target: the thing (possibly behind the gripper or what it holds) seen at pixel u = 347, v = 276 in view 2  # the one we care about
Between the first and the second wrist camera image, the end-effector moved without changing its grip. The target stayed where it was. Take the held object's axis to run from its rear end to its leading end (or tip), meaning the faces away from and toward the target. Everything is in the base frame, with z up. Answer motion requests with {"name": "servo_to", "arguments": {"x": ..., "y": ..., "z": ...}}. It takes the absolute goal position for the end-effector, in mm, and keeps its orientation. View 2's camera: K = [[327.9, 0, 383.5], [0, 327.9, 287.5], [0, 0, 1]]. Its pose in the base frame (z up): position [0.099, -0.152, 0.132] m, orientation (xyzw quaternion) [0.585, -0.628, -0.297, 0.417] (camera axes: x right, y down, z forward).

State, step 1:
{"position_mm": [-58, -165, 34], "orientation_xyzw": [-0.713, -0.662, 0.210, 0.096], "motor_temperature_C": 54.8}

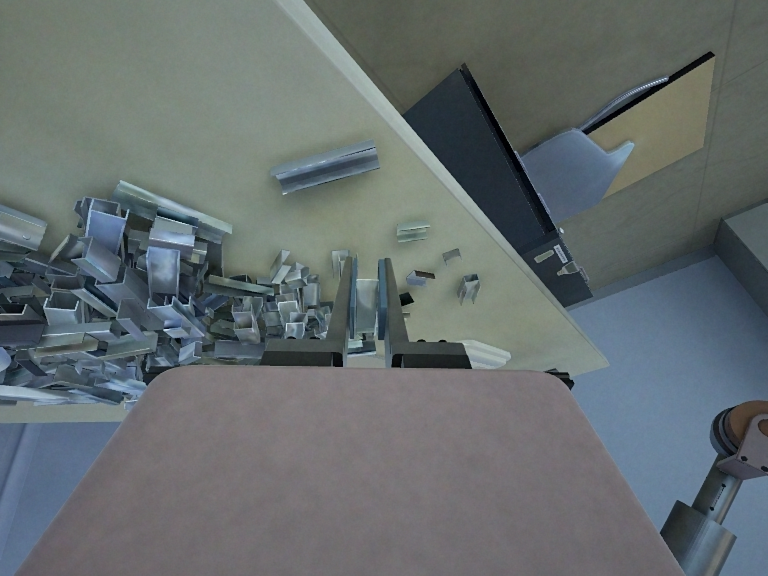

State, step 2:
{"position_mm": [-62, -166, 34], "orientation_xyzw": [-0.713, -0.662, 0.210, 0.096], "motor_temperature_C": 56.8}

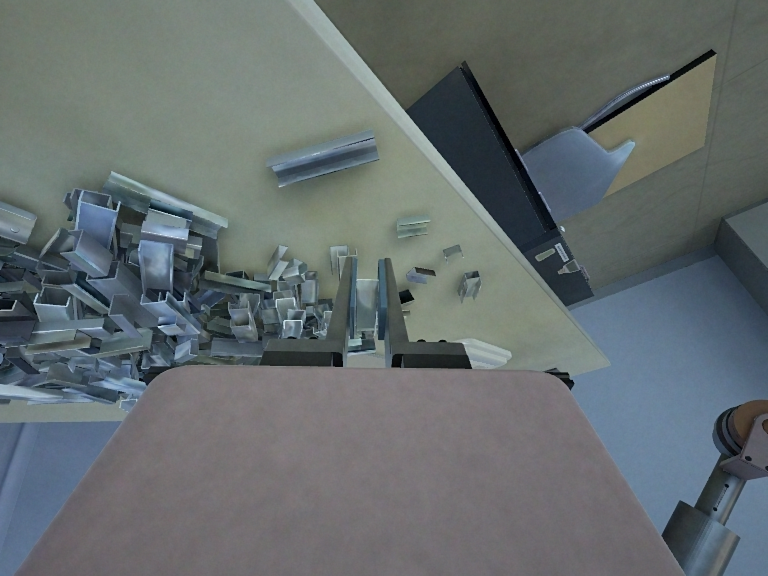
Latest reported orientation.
[-0.713, -0.662, 0.210, 0.096]

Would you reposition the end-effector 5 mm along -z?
{"name": "servo_to", "arguments": {"x": -62, "y": -166, "z": 29}}

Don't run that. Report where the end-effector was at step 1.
[-58, -165, 34]

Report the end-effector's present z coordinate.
34
